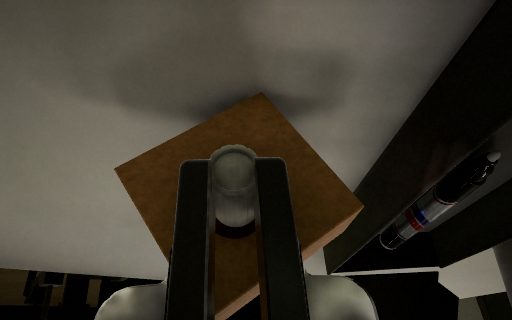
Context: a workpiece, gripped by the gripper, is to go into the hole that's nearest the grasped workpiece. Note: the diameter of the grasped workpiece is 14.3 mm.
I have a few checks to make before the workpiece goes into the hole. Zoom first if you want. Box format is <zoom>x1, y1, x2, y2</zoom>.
<zoom>140, 130, 280, 270</zoom>
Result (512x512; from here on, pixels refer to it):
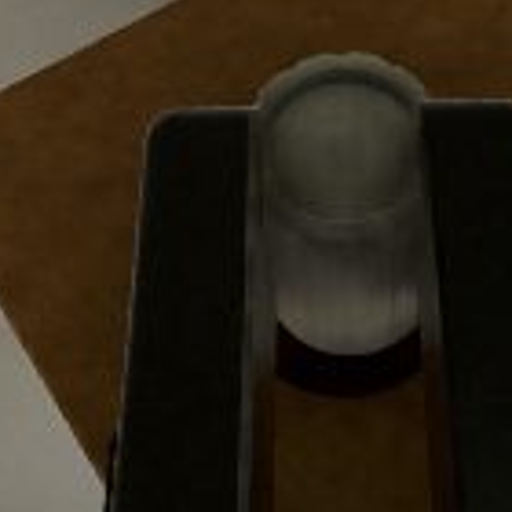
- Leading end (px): (350, 271)
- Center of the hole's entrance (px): (345, 285)
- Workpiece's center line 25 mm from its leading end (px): (344, 160)
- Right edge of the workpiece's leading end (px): (436, 269)
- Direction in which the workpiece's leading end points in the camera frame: [-0.04, 0.40, 0.91]
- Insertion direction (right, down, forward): [-0.05, 0.49, 0.87]
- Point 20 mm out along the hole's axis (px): (343, 179)
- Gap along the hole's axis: 2.6 mm
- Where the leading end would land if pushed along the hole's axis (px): (350, 283)
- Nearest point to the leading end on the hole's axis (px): (345, 273)
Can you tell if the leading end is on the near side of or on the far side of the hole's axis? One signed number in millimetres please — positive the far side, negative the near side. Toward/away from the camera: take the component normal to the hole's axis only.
0.2
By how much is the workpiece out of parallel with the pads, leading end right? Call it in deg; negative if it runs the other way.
0.8
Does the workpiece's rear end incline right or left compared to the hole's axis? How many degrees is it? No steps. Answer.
Left, 0.9 degrees
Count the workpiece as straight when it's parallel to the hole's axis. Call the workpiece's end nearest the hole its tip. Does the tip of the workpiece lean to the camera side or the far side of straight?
It leans to the far side, by 5.9°.
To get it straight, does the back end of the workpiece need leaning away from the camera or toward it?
Away from the camera
